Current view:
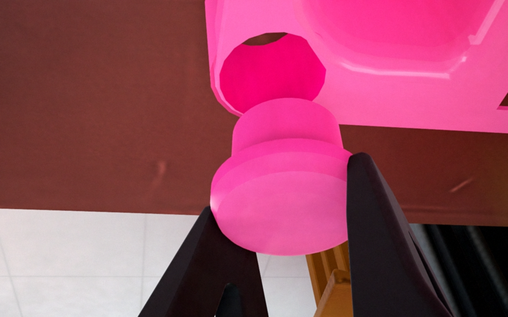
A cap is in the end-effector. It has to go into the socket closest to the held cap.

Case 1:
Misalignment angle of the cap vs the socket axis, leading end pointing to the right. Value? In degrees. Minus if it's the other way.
6
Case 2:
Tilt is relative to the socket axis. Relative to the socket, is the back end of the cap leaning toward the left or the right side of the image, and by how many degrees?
Toward the left side, 6 degrees
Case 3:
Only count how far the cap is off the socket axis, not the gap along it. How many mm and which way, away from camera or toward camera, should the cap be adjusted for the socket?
3.2 mm toward the camera.
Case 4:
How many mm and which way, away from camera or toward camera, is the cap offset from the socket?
3.2 mm away from the camera.
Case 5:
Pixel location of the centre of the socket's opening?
[272, 78]
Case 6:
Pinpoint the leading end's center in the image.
[286, 137]
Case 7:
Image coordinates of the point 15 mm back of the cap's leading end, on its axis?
[290, 196]
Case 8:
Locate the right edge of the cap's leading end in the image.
[339, 129]
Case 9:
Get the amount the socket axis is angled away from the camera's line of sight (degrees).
38
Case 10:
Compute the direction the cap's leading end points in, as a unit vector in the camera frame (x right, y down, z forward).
[-0.01, -0.76, 0.65]
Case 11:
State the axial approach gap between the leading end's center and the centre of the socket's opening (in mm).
15.8
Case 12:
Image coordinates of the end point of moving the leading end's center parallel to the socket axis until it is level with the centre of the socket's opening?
[275, 89]
